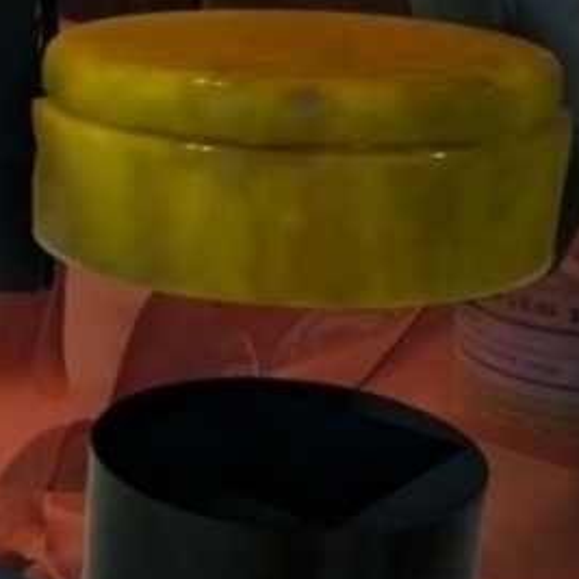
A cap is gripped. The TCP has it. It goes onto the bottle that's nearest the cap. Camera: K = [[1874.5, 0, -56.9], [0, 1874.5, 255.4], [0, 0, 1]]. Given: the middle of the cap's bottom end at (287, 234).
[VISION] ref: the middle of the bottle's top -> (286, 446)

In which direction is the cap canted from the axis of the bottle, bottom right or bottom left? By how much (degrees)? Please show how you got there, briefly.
Bottom at (287, 234)
10 mm back along its center line: (294, 109)
If it were straight, that would be at (296, 110)
The difference has a component of 2.3 px left
At about 13.19 px/mm, that's 2.3 / 13.19 = 0.2 mm
Its tail end leans asin(0.2 / 10) = 1° that way, so its bottom points right
=> Right, 1°
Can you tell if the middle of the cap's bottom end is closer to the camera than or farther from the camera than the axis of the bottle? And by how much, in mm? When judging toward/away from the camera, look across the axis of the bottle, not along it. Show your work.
Bottom at (287, 234), bottle at (286, 446)
Gap along the axis ≈ 17.1 mm
Pushed straight on, it lands at (271, 436)
Its miss has a component of 8.9 px farther from the camera
Scale that way ≈ 4.81 px/mm
Offset = 8.9 / 4.81 = 1.9 mm
=> Farther, 1.9 mm
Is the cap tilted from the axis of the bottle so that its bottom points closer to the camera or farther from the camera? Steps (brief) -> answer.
Bottom at (287, 234)
10 mm back along its center line: (294, 109)
If it were straight, that would be at (296, 110)
The difference has a component of 1.2 px farther from the camera
At about 2.9 px/mm, that's 1.2 / 2.9 = 0.4 mm
Its tail end leans asin(0.4 / 10) = 2° that way, so its bottom points closer to the camera
=> Closer
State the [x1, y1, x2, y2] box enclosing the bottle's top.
[89, 374, 490, 533]
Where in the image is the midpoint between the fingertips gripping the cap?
(281, 231)
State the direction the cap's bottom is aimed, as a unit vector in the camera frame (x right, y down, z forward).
[-0.01, 0.96, 0.26]
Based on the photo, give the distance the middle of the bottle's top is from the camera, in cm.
15.4 cm
